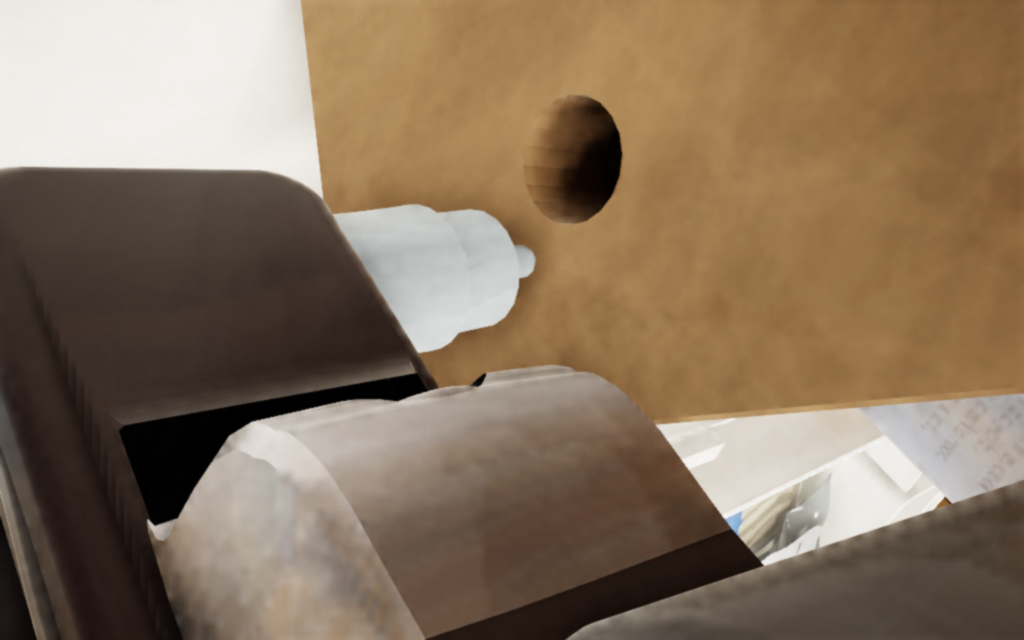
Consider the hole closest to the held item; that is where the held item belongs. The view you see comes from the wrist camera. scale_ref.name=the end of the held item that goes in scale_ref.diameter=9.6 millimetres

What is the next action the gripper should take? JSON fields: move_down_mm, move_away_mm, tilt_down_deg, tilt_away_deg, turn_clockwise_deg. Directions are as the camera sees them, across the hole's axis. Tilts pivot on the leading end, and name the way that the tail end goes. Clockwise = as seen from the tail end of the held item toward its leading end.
{"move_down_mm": -8.7, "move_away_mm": -2.0, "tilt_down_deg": -6, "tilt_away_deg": 1, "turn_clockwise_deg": 0}

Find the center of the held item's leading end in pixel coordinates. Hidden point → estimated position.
(530, 259)

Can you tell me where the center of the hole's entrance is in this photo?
(570, 159)

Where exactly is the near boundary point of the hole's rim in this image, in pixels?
(622, 160)

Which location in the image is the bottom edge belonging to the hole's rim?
(566, 224)

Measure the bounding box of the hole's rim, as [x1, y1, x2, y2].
[523, 94, 622, 224]

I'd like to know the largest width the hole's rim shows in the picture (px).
131

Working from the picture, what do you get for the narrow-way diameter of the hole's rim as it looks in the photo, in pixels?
97

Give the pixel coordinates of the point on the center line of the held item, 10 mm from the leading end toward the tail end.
(445, 273)

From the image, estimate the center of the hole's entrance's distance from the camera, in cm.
9.3 cm

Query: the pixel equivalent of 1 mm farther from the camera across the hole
8.9

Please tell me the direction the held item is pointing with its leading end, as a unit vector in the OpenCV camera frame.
[0.68, -0.15, 0.72]

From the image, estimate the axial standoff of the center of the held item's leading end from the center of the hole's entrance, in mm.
2.2

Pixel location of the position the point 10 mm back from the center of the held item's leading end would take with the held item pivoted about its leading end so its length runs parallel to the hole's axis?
(444, 259)

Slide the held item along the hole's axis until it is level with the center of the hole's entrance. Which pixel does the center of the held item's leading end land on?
(547, 259)
